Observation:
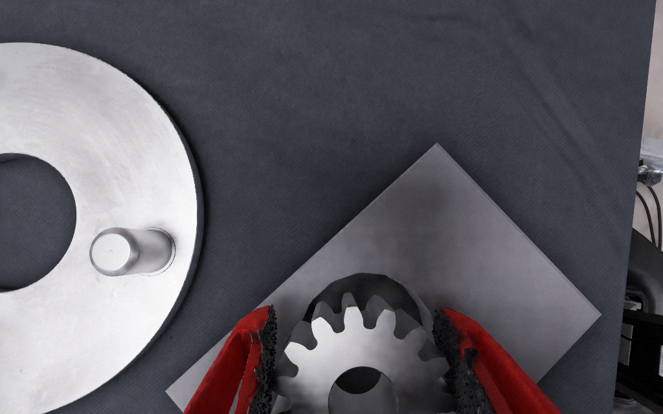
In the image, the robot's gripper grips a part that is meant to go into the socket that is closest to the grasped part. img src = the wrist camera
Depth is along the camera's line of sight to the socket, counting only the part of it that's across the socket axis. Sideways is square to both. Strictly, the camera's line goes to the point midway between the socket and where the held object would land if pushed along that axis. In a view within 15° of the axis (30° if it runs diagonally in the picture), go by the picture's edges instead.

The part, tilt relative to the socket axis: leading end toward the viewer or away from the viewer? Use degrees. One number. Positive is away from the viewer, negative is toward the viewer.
1
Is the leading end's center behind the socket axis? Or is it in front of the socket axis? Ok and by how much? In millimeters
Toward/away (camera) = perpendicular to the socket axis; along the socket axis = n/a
2 mm behind
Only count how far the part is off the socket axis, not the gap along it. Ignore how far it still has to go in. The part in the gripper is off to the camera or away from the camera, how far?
Away from the camera, 2 mm.
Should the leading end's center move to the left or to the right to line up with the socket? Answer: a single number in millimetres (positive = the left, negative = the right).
-6
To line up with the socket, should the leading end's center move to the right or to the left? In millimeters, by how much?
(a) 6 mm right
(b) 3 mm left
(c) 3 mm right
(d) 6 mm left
a
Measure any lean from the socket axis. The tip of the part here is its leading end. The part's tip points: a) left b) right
b
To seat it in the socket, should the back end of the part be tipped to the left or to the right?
right
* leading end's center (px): (356, 366)
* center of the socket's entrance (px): (368, 343)
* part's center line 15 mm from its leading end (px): (359, 385)
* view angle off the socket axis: 16°
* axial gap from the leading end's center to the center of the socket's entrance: 10 mm
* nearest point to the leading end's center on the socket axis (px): (372, 352)
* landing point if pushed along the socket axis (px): (352, 356)
